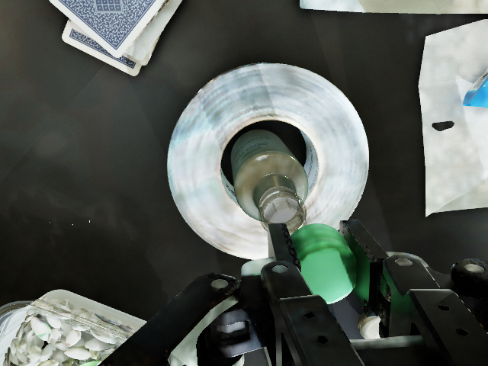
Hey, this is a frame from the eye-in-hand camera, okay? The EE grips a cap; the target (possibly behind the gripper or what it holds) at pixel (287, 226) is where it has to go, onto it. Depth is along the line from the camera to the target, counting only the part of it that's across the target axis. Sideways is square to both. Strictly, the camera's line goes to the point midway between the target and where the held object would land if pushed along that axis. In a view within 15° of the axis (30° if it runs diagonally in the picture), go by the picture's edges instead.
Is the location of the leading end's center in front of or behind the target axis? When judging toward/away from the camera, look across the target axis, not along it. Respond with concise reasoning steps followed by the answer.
Leading end at (314, 251), target at (287, 226)
Gap along the axis ≈ 38.6 mm
Pushed straight on, it lands at (297, 216)
Its miss has a component of 5.1 px toward the viewer
Scale that way ≈ 1.88 px/mm
Offset = 5.1 / 1.88 = 2.7 mm
So: In front
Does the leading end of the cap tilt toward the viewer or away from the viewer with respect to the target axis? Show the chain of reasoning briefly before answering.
If it were straight, the cap would be seen about 29° from end-on
It's seen about 31° from end-on
Its back end leans 31 - 29 = 2° away from the viewer, so its leading end points toward the viewer
So: Toward
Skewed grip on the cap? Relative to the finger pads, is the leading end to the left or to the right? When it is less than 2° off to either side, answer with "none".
none
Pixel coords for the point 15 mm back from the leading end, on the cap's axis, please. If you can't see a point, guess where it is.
(323, 271)
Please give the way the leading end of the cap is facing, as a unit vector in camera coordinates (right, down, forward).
[-0.05, -0.33, 0.94]
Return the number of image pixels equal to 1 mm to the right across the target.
2.0
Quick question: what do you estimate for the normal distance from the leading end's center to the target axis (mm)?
6.8 mm
